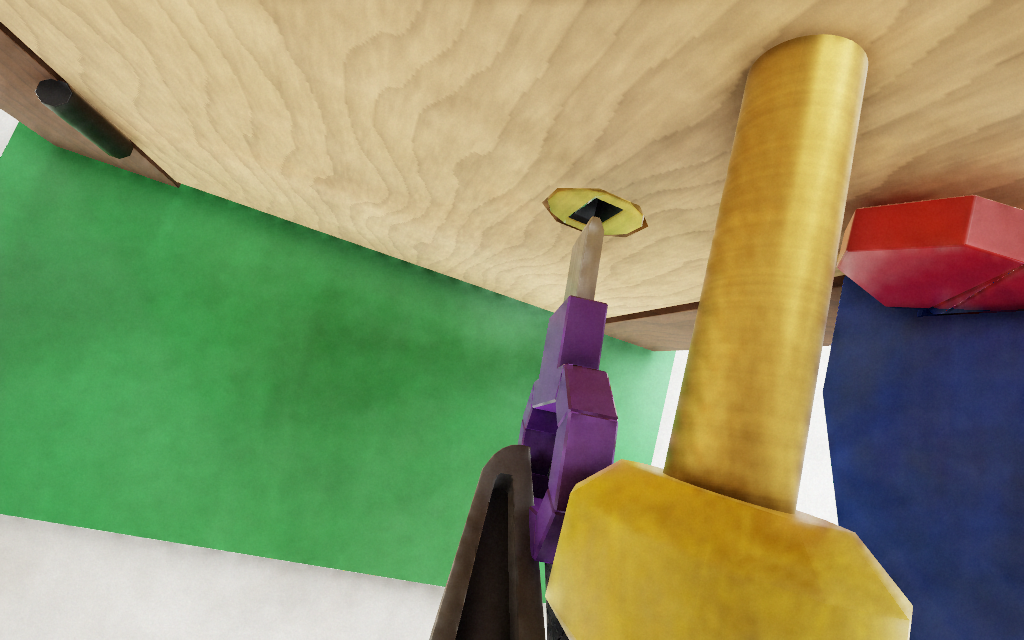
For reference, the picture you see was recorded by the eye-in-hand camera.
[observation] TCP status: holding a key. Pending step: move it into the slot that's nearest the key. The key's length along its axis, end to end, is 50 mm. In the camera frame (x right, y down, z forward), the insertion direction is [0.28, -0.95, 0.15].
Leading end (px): [589, 226]
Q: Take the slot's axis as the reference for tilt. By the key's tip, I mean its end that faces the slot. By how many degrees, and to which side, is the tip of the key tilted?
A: 6° to the left
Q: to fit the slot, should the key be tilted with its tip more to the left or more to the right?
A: right
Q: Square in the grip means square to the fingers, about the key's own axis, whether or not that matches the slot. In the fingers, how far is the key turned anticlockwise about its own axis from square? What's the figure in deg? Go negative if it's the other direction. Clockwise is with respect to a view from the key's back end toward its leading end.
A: +2
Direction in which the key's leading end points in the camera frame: [0.19, -0.95, 0.26]
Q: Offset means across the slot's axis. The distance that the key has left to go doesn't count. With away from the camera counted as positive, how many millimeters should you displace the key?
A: 8.4 mm
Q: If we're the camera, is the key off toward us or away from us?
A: toward us
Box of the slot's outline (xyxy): [572, 199, 620, 225]
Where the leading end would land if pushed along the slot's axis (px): [598, 193]
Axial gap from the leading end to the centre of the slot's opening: 0.61 cm
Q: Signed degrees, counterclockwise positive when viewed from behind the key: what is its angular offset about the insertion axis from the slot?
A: +12
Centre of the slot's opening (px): [594, 213]
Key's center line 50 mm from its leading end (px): [539, 543]
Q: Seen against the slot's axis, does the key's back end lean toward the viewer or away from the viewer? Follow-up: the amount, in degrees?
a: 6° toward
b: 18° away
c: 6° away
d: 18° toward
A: a
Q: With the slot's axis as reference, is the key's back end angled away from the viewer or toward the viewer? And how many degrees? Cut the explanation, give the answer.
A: Toward, 6°
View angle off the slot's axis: 66°
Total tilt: 8°
